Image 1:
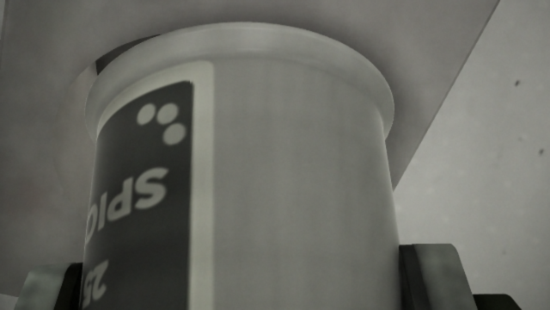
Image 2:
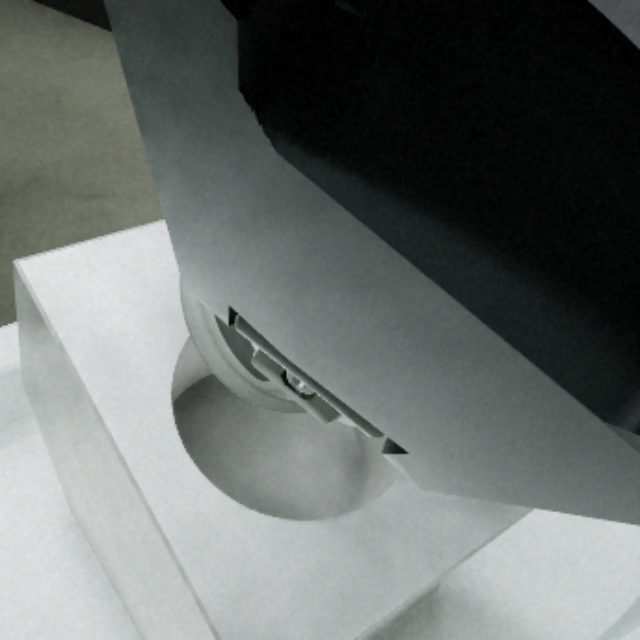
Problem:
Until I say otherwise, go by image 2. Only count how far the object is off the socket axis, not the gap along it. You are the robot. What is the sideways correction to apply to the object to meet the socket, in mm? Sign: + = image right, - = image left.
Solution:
+12 mm
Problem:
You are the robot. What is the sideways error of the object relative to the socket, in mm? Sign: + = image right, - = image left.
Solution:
-12 mm
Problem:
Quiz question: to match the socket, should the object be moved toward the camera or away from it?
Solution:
Toward it
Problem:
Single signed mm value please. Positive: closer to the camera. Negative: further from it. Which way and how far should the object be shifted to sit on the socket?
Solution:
12
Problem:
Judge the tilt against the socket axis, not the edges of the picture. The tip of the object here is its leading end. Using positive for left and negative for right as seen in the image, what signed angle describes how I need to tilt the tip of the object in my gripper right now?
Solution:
-25°
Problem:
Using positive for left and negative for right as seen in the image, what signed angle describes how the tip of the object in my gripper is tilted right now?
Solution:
25°
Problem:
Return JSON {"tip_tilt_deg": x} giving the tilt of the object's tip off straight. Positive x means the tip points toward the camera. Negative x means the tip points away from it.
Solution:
{"tip_tilt_deg": -6}
